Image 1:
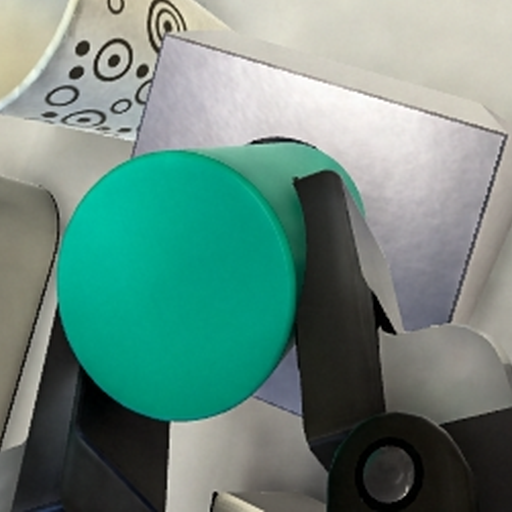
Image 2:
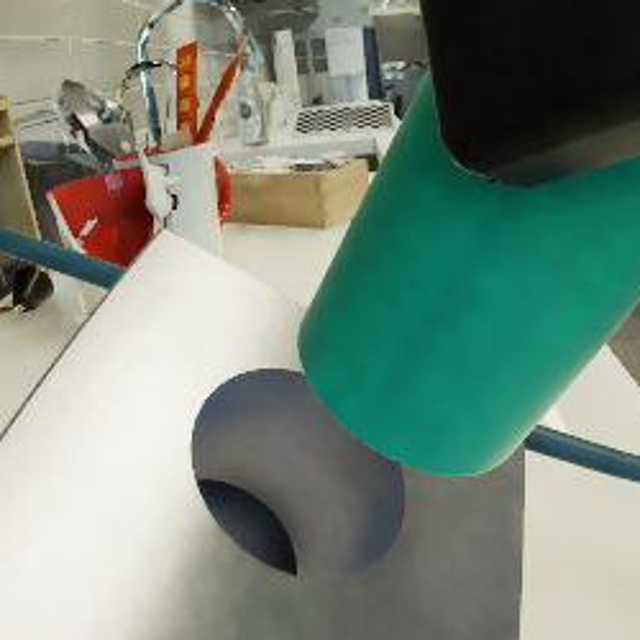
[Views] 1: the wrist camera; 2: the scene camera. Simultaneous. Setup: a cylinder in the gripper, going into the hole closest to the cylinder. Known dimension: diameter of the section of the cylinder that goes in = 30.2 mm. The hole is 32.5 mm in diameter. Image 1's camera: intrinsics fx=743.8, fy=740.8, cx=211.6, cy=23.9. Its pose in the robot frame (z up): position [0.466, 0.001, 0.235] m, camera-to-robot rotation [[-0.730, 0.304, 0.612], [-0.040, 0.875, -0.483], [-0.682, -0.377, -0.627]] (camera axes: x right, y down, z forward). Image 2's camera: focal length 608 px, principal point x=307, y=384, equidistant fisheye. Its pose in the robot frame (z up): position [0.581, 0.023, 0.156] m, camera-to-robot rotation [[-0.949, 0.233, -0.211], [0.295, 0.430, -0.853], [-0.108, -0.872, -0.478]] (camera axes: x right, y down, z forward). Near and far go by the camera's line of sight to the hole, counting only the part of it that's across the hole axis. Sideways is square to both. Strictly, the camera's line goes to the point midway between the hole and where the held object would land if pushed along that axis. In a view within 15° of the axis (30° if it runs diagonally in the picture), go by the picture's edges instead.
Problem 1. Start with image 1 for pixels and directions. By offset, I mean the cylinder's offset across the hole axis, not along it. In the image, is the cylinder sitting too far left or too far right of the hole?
Right

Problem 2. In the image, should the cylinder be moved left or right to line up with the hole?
Left

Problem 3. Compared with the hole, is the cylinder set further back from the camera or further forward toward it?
Further forward

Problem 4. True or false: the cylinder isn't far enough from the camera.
True

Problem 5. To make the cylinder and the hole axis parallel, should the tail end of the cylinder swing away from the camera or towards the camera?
away

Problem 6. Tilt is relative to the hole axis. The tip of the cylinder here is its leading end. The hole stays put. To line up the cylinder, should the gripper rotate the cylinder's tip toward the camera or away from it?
Rotate the tip 4° toward the camera.

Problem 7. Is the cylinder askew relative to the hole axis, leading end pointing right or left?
right

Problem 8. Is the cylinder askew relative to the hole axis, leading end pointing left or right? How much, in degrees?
9 degrees right
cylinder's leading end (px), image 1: x=288, y=221
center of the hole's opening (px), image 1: x=279, y=211
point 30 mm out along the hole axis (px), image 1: x=252, y=252
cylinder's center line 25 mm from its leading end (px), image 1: x=251, y=238
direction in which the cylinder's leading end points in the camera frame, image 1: [0.33, 0.14, 0.93]
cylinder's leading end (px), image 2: x=411, y=379
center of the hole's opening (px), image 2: x=305, y=465
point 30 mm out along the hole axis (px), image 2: x=436, y=326
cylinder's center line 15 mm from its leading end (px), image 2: x=473, y=281
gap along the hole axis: 18.9 mm
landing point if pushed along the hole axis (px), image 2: x=336, y=455
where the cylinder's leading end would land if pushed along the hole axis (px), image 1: x=301, y=198
